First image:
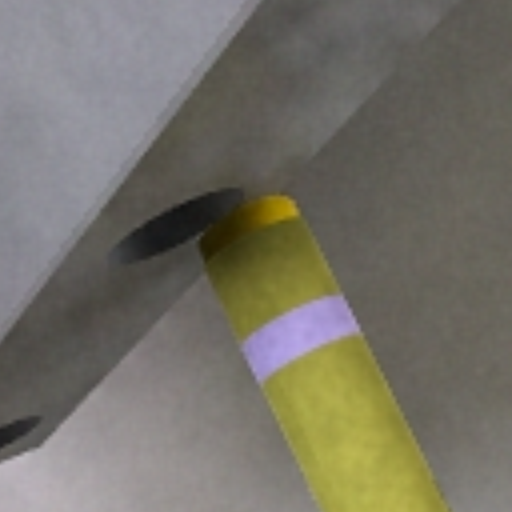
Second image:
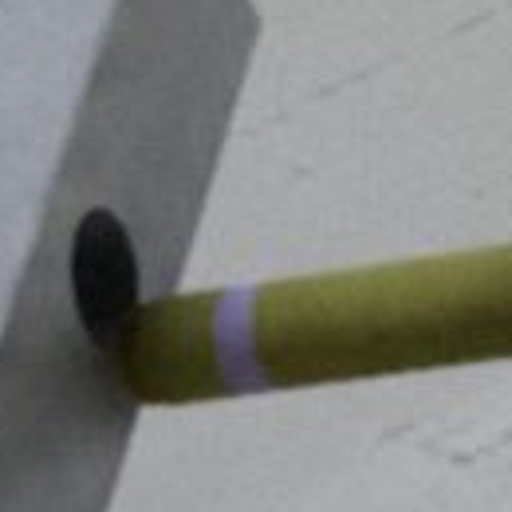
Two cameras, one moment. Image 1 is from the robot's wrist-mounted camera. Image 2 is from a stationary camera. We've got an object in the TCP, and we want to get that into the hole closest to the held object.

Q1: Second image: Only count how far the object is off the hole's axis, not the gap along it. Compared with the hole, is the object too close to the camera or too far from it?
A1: Too far
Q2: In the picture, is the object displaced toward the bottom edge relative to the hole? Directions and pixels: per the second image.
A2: Yes
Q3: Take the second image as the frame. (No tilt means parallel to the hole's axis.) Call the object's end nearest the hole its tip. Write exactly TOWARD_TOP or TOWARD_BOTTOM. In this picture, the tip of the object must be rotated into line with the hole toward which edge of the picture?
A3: TOWARD_TOP
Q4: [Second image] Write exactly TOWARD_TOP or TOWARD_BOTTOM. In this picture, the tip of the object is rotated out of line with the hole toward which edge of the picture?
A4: TOWARD_BOTTOM
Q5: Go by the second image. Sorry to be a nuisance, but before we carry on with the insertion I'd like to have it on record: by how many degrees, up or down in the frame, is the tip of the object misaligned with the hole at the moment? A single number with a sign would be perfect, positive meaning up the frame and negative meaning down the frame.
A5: -2°
